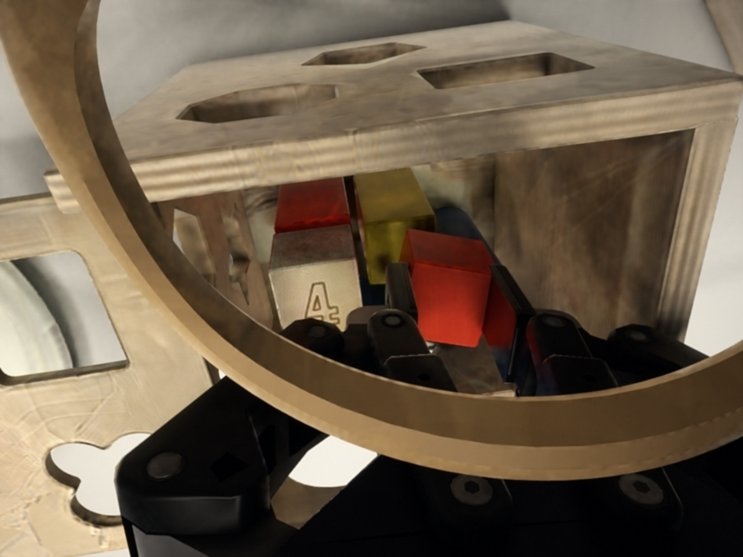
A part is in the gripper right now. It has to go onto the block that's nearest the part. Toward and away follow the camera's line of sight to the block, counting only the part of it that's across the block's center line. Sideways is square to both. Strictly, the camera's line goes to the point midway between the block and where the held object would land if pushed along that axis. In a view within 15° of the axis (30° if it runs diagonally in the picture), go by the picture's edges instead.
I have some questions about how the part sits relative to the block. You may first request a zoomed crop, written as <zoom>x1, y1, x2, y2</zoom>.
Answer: <zoom>330, 130, 580, 380</zoom>
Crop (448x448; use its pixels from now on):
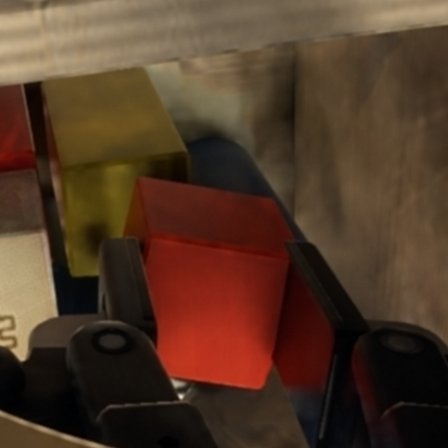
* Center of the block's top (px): [129, 218]
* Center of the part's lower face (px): [189, 249]
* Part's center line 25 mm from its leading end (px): [206, 310]
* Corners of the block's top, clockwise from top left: [58, 167], [191, 151], [194, 265], [71, 281]
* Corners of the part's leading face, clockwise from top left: [136, 174], [275, 197], [237, 318], [106, 297]
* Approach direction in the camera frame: [-0.10, -0.50, 0.86]
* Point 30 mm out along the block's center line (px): [153, 291]
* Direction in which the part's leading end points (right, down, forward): [-0.02, -0.46, 0.89]
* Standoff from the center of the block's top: 14.5 mm
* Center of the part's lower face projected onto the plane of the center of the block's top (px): [175, 216]
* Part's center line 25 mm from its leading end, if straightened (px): [217, 316]

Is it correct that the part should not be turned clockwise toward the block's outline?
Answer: Yes

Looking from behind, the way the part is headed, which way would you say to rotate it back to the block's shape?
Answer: Counterclockwise.

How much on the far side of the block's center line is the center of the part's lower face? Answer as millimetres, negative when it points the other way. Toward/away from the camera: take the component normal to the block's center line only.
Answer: 3.7

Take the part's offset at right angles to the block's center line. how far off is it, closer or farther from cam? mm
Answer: farther, 3.7 mm

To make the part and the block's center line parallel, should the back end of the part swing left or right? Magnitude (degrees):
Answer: Right, 3.7 degrees

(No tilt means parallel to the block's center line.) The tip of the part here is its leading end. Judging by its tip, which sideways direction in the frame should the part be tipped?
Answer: Left

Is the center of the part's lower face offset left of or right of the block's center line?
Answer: Right

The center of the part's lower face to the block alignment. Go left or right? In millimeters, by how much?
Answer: Left, 9.5 mm

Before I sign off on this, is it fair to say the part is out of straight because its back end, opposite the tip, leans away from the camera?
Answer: No

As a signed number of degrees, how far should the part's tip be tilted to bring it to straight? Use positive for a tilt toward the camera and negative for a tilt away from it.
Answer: +4.3°

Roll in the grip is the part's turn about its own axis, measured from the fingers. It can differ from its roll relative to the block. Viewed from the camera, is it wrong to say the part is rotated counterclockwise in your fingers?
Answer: Yes

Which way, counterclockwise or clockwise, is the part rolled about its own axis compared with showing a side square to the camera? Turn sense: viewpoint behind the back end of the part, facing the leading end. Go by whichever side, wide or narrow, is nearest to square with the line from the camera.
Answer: Clockwise
